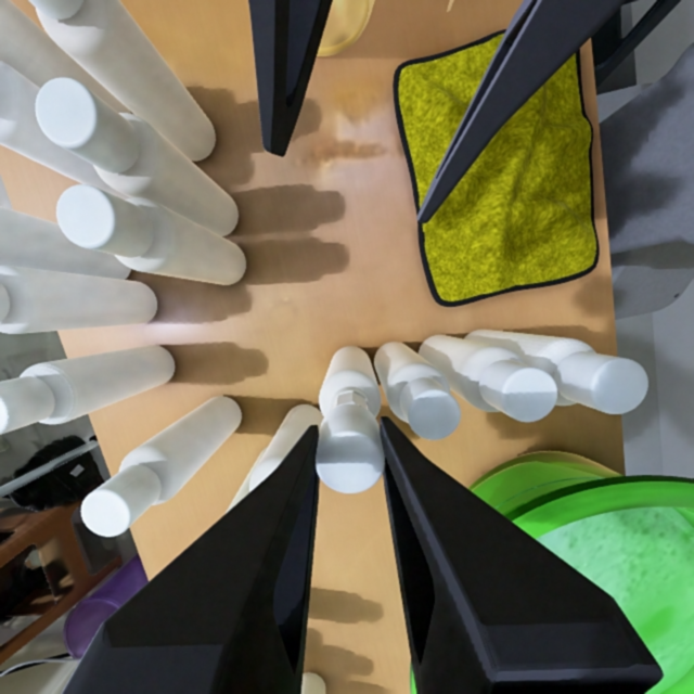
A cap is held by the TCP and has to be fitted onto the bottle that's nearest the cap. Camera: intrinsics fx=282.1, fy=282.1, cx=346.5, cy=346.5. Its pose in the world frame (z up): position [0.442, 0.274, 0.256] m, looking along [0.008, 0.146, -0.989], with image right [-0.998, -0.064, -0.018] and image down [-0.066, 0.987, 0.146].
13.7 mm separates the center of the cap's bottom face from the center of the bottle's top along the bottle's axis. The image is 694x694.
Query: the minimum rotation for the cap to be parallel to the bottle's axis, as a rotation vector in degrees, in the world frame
[5, 1, 0]
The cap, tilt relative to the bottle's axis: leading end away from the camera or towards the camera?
Towards
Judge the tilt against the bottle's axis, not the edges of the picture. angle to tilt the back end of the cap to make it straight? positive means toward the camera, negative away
+5°
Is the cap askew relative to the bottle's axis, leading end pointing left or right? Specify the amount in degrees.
Left, 1°
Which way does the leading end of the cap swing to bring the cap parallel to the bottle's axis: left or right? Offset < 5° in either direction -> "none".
none
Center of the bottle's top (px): (349, 421)
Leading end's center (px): (349, 431)
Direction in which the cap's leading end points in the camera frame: [0.00, -0.23, 0.97]
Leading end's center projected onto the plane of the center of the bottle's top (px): (349, 418)
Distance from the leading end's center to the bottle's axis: 1.5 mm
